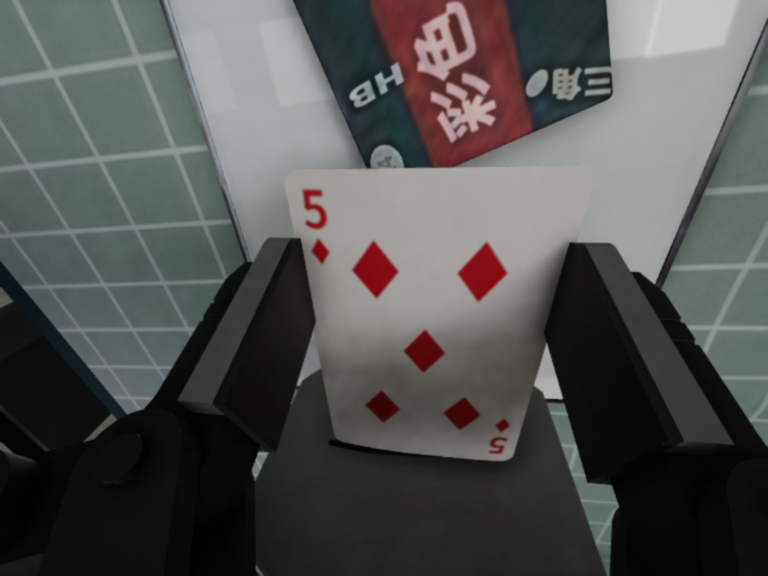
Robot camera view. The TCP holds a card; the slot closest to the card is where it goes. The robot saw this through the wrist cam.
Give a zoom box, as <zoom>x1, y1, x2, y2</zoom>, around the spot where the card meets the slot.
<zoom>170, 90, 620, 540</zoom>
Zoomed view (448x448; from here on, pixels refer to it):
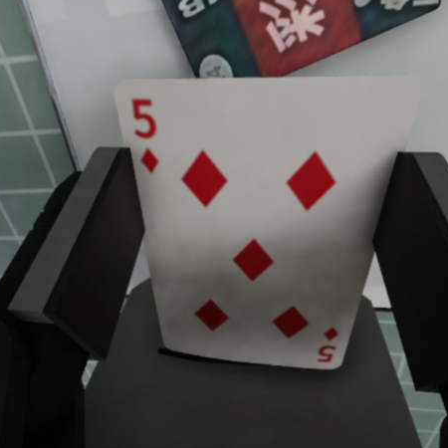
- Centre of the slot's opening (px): (238, 359)
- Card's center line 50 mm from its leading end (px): (254, 235)
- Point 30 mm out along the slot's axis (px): (234, 299)
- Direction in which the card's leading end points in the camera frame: [0.03, 0.85, 0.52]
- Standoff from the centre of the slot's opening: 7.4 mm
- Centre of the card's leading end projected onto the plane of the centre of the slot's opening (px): (249, 373)
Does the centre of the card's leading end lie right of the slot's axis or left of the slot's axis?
Right
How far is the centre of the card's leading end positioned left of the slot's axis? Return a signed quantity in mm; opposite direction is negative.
-3.2
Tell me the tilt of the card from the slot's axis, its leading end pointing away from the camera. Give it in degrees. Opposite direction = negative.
0
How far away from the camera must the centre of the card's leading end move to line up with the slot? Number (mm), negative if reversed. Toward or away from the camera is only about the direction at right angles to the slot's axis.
5.2
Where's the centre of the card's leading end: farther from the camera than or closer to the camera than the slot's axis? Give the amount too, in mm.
Closer, 5.2 mm
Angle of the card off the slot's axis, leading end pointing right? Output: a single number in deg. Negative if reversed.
-3
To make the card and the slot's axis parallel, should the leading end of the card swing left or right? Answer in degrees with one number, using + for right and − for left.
3
